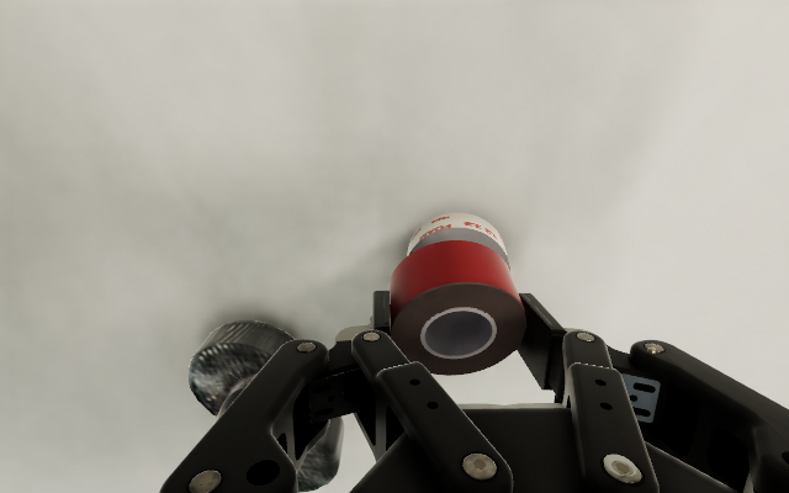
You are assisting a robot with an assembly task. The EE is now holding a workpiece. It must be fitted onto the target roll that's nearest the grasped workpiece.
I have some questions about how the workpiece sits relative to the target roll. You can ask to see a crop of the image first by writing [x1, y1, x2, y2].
[330, 180, 580, 430]
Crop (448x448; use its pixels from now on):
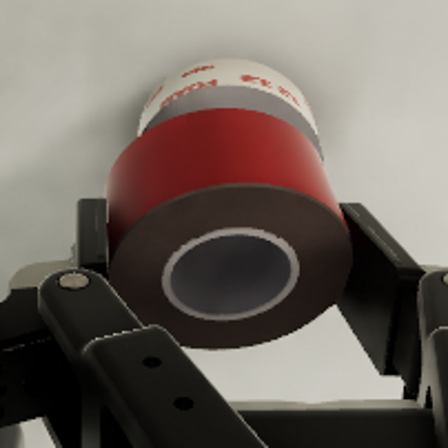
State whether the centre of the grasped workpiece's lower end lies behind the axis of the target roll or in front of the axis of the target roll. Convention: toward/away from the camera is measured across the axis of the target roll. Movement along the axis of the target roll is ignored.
Behind
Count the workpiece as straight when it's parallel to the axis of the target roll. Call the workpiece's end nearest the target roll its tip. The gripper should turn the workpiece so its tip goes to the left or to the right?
So the tip goes to the right.
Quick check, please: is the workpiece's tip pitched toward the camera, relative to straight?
Yes
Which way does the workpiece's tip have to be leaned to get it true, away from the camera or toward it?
Away
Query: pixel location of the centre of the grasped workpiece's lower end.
[214, 195]
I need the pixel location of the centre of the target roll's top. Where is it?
[227, 169]
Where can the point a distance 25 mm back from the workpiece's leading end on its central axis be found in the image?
[231, 275]
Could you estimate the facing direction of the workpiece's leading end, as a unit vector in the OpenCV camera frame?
[-0.04, -0.60, 0.80]
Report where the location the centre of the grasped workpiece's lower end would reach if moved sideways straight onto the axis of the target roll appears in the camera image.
[227, 183]
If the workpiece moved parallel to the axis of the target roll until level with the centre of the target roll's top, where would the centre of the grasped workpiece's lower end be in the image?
[214, 181]
